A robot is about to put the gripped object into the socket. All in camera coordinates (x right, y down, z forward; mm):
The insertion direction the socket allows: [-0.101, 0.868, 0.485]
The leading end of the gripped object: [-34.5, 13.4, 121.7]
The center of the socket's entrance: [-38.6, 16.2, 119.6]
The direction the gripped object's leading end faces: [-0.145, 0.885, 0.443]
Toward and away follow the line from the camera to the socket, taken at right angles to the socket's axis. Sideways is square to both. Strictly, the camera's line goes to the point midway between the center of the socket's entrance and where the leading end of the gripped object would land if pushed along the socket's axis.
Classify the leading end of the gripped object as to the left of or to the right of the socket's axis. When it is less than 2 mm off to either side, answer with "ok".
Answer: Right
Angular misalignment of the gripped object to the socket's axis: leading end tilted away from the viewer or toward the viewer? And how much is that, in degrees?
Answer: Toward, 1.7°
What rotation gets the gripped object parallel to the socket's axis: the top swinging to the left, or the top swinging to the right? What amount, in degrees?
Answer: Left, 3.2°
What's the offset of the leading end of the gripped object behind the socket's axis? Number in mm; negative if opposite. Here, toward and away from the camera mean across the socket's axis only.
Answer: 2.0
